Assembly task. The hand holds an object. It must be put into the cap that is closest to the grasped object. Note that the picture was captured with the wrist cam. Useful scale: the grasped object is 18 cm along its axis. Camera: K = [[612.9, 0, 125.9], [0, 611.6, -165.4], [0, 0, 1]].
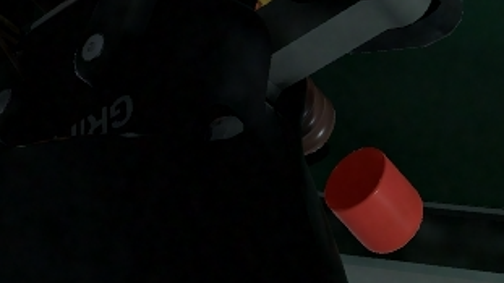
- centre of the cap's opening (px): (354, 177)
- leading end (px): (307, 127)
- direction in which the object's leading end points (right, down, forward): [0.64, 0.74, 0.19]
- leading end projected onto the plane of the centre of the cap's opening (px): (363, 189)

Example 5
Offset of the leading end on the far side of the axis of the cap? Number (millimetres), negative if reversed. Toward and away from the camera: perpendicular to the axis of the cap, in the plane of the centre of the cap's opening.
-8.8

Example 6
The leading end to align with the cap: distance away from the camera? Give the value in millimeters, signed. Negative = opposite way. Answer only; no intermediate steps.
8.8

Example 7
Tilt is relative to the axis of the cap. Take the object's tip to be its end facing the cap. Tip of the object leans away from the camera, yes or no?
Yes

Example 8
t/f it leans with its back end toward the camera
true
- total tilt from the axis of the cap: 14 degrees
